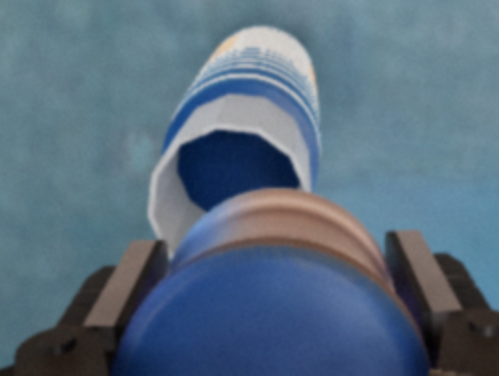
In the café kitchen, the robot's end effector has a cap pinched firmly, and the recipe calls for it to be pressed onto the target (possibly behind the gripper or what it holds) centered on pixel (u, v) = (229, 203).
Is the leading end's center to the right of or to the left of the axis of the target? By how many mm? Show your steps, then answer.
Leading end at [278, 305], target at [229, 203]
Gap along the axis ≈ 33.0 mm
Pushed straight on, it lands at [281, 237]
Its miss has a component of 56.5 px to the right
Scale that way ≈ 4.04 px/mm
Offset = 56.5 / 4.04 = 14.0 mm
So: 14.0 mm right

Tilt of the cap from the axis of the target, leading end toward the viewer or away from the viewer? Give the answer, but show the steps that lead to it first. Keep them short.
If it were straight, the cap would be seen about 28° from end-on
It's seen about 23° from end-on
Its rear end leans 28 - 23 = 5° toward the viewer, so its leading end points away from the viewer
So: away

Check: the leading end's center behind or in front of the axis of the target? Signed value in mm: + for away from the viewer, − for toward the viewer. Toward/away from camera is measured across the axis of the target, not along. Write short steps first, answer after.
Leading end at [278, 305], target at [229, 203]
Gap along the axis ≈ 33.0 mm
Pushed straight on, it lands at [281, 237]
Its miss has a component of 26.1 px away from the viewer
Scale that way ≈ 3.95 px/mm
Offset = 26.1 / 3.95 = 6.6 mm
So: 6.6

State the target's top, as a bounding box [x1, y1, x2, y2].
[148, 123, 310, 283]

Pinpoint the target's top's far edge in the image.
[218, 283]

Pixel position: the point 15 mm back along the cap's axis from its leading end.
[276, 340]

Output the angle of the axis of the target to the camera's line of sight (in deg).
21

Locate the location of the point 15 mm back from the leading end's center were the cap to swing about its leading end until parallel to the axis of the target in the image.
[276, 347]
